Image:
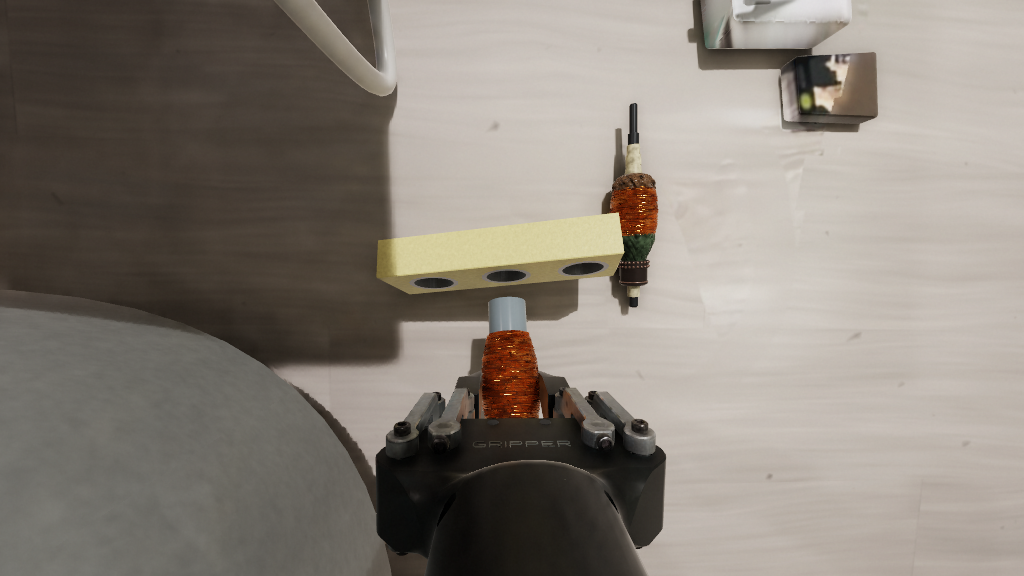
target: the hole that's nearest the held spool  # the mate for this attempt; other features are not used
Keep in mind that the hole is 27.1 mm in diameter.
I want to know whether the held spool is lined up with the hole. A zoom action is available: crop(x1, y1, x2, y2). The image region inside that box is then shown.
crop(380, 190, 590, 400)
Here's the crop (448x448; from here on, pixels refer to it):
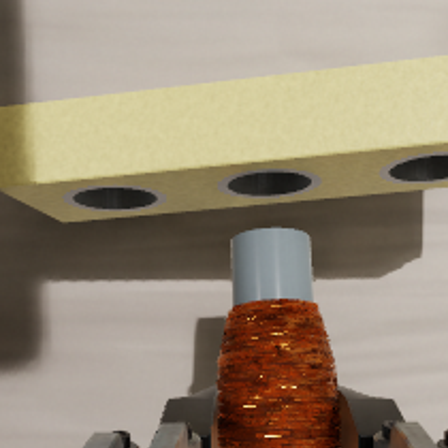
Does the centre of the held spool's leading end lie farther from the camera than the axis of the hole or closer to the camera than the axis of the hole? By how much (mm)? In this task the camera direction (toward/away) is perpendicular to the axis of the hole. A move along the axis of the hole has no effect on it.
Hard to tell from this view: probably between 9.0 mm closer and 2.0 mm farther. I'd look again from closer, or from another side.
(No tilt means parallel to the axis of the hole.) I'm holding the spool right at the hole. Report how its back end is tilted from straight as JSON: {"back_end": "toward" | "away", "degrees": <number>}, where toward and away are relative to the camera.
{"back_end": "toward", "degrees": 5}
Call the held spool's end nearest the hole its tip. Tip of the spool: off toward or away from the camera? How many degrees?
Away, 5°
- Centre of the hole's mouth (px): (269, 184)
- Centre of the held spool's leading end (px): (270, 240)
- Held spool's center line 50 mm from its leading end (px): (277, 403)
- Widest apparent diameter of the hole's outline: 84 px
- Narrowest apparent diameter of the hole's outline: 24 px
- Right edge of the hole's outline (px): (311, 182)
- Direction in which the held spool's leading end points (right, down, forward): [-0.05, -0.94, 0.33]
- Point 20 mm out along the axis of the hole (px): (272, 245)
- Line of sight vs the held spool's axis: 73°
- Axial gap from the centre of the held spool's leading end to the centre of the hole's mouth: 18.2 mm
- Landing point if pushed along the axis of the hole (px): (267, 184)
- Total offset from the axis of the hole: 0.6 mm
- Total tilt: 5°
